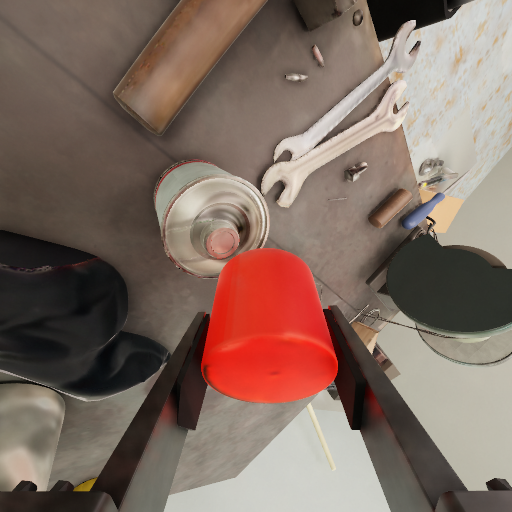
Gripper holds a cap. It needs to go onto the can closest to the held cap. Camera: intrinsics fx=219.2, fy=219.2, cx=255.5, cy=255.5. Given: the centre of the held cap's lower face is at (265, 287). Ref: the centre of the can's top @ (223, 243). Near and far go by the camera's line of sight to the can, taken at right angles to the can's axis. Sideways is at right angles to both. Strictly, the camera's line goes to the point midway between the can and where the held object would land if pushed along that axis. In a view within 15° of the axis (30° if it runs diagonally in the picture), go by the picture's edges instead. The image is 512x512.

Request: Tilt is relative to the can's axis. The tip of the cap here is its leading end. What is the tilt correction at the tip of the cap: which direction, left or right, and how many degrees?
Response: Left, 24.5°

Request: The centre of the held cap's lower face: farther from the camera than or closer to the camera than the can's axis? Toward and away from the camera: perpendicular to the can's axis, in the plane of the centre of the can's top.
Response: Farther

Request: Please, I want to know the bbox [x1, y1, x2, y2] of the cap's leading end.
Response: [218, 247, 313, 318]

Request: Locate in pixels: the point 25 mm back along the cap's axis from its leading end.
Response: (266, 322)

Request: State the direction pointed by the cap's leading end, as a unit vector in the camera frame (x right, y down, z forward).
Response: [0.01, -0.58, 0.81]

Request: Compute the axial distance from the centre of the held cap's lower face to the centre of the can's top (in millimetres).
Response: 23.4

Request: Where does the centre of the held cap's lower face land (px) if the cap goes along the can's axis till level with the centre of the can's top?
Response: (249, 267)

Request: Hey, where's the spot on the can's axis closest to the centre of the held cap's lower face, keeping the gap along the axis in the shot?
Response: (236, 262)
